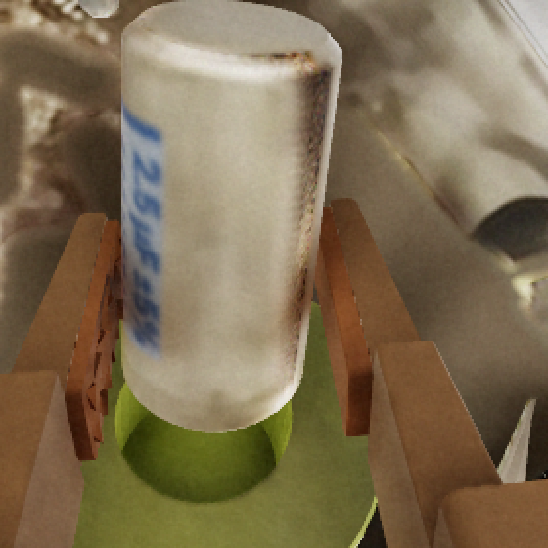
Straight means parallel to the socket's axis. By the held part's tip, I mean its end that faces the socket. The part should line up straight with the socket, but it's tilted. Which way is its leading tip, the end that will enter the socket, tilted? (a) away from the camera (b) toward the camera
b
